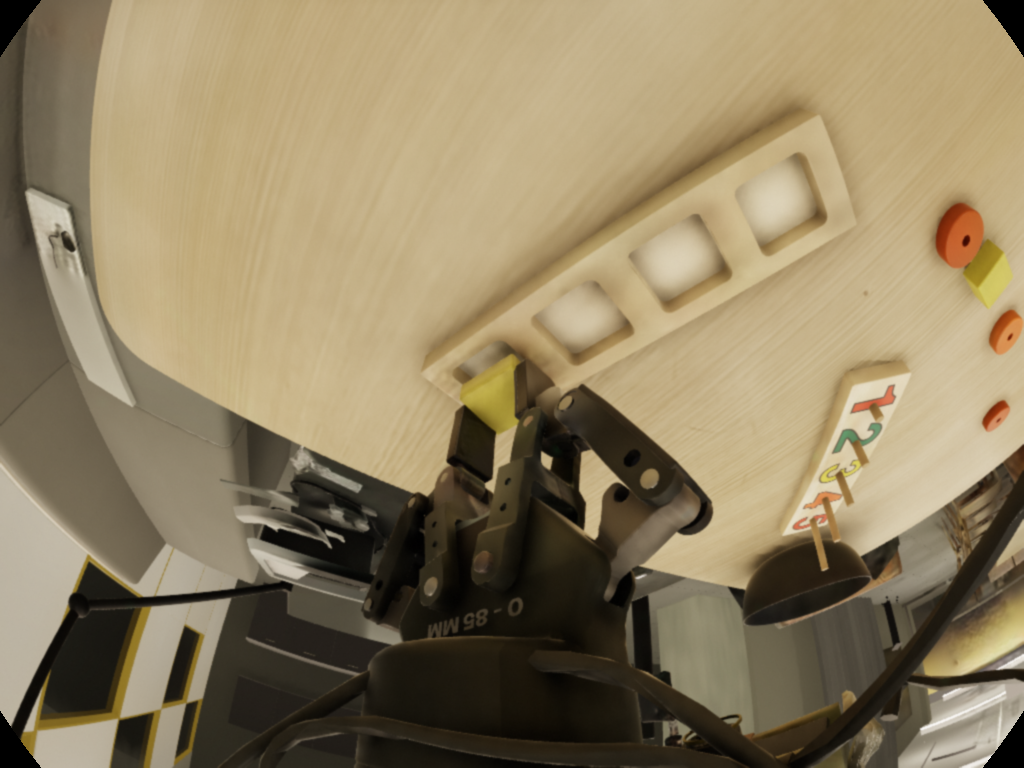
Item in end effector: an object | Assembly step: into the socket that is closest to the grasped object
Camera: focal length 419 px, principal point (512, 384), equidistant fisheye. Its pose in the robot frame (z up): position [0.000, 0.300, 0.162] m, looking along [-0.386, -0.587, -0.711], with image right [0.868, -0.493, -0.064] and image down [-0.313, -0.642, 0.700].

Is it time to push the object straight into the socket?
Not yet. Swing the object's tail end 8 degrees away from the viewer, pivoting on its leading end. Roll it 4 degrees anticlockwise, as seen from its tail end. Shift the object 3.7 mm to the left. Then push it straight in.

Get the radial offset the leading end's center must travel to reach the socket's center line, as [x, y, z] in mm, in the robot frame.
[-2.3, 3.1, 0.0]

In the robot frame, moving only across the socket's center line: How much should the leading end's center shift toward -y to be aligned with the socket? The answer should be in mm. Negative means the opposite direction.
-3.1

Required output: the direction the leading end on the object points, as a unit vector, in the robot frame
[-0.10, -0.09, -0.99]

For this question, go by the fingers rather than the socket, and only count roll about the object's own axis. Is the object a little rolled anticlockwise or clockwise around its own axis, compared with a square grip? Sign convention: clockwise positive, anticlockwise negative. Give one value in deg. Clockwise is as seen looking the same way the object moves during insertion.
6
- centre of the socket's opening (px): (498, 378)
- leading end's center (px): (505, 389)
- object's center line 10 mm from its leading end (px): (504, 402)
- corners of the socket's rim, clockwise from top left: (448, 373), (500, 337), (550, 382), (497, 412)
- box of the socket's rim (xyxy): [448, 337, 550, 412]
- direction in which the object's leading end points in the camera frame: [0.02, -0.60, 0.80]
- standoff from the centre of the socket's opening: 5.8 mm
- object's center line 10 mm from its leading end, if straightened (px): (503, 404)
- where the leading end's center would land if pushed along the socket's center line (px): (506, 380)
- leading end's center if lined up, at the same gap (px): (497, 386)
